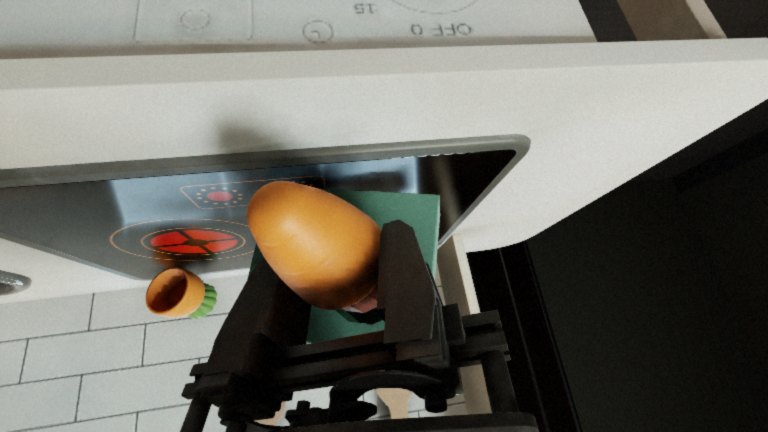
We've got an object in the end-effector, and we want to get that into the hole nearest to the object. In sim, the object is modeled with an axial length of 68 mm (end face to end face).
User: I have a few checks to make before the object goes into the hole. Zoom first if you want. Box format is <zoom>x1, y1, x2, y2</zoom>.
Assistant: <zoom>230, 130, 460, 360</zoom>
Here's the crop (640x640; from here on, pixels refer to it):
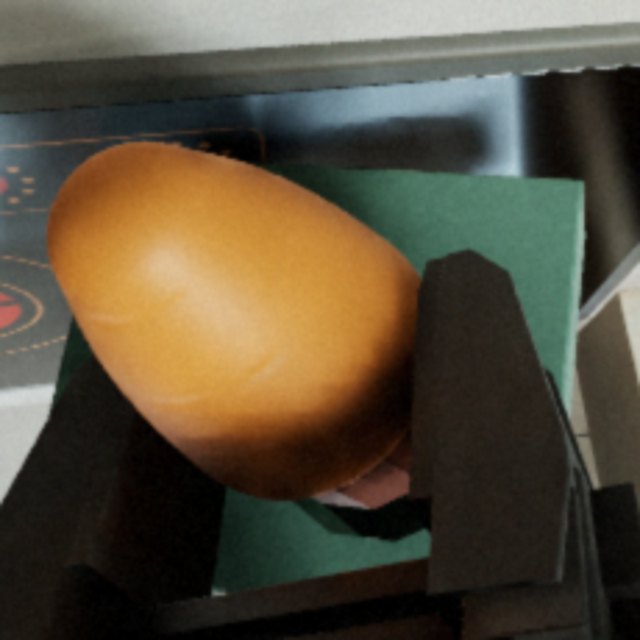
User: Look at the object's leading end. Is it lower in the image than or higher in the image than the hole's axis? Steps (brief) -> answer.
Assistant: Leading end at [367, 401], hole at [380, 411]
Gap along the axis ≈ 3.1 mm
Pushed straight in, it lands at [371, 404]
Its miss has a component of 7.2 px up in the image
Scale that way ≈ 6.54 px/mm
Offset = 7.2 / 6.54 = 1.1 mm
So: higher
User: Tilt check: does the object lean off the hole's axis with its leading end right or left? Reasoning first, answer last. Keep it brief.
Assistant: Leading end at [367, 401]
50 mm back along its center line: [195, 264]
If it were straight, that would be at [256, 325]
The difference has a component of 70.1 px left
At about 9.16 px/mm, that's 70.1 / 9.16 = 7.7 mm
Its rear end leans asin(7.7 / 50) = 9° that way, so its leading end points right
So: right
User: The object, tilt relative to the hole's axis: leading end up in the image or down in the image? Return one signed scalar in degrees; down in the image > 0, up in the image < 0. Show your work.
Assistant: Leading end at [367, 401]
50 mm back along its center line: [195, 264]
If it were straight, that would be at [256, 325]
The difference has a component of 66.9 px up in the image
At about 9.3 px/mm, that's 66.9 / 9.3 = 7.2 mm
Its rear end leans asin(7.2 / 50) = 8° that way, so its leading end points down in the image
So: 8
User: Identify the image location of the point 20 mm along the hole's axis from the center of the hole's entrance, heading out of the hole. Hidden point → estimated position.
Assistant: [348, 389]
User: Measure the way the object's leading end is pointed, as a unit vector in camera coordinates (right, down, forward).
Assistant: [0.31, 0.43, 0.85]
